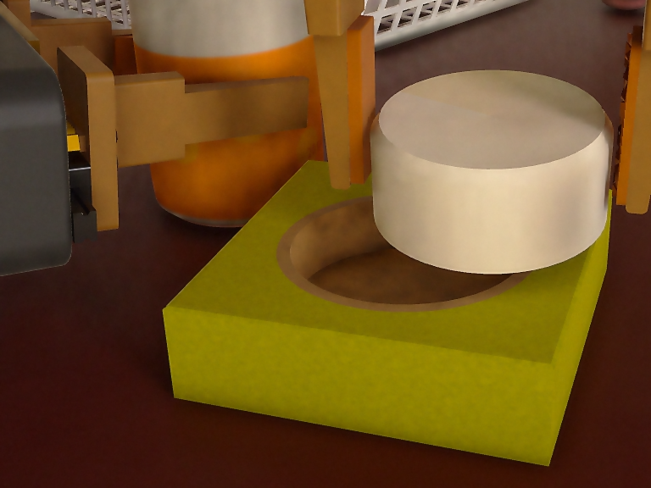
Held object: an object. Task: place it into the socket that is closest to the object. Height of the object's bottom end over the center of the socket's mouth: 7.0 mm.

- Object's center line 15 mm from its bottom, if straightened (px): [489, 147]
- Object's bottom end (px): [488, 209]
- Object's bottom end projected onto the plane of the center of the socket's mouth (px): [487, 237]
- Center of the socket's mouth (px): [406, 245]
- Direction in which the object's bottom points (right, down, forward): [0.06, 0.84, 0.53]
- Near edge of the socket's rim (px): [402, 304]

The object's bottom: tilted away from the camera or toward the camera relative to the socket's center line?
Away
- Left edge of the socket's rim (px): [290, 245]
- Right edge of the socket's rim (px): [525, 246]

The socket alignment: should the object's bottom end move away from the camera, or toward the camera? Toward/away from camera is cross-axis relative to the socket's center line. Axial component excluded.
Toward
